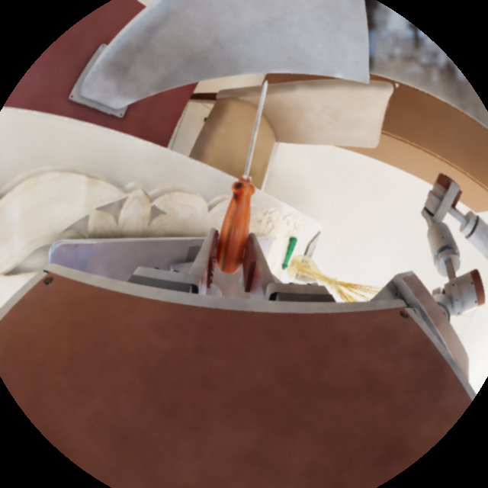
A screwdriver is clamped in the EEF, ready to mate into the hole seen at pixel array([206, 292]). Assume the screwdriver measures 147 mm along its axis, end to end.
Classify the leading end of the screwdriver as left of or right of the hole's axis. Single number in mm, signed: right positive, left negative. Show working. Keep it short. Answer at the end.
Leading end at (227, 271), hole at (206, 292)
Gap along the axis ≈ 15.6 mm
Pushed straight in, it lands at (224, 287)
Its miss has a component of 17.2 px right
Scale that way ≈ 1.31 px/mm
Offset = 17.2 / 1.31 = 13.1 mm
Final answer: 13.1

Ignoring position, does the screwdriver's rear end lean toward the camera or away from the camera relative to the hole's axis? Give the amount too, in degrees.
9° away

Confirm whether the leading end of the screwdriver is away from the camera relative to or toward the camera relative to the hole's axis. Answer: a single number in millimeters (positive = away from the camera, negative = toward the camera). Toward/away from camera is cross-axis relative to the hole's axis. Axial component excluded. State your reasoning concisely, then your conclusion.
Leading end at (227, 271), hole at (206, 292)
Gap along the axis ≈ 15.6 mm
Pushed straight in, it lands at (224, 287)
Its miss has a component of 7.0 px away from the camera
Scale that way ≈ 0.82 px/mm
Offset = 7.0 / 0.82 = 8.5 mm
Final answer: 8.5

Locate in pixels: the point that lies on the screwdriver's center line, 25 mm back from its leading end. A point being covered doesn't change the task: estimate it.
(233, 239)

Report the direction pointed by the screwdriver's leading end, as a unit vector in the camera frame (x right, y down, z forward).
[-0.20, 0.95, 0.26]
